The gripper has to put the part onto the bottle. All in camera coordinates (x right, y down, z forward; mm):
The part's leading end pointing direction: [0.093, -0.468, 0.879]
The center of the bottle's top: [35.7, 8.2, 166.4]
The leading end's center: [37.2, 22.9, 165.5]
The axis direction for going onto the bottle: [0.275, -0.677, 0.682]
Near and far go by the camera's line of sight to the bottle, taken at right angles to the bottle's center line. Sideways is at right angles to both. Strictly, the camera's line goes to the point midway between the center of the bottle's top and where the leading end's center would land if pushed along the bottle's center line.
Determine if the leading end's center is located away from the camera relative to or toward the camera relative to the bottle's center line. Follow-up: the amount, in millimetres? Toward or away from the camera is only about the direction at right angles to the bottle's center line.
10 mm away
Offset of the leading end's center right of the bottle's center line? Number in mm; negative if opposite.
4
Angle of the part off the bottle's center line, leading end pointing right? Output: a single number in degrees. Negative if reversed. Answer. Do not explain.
-11
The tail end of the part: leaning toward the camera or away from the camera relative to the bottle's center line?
toward
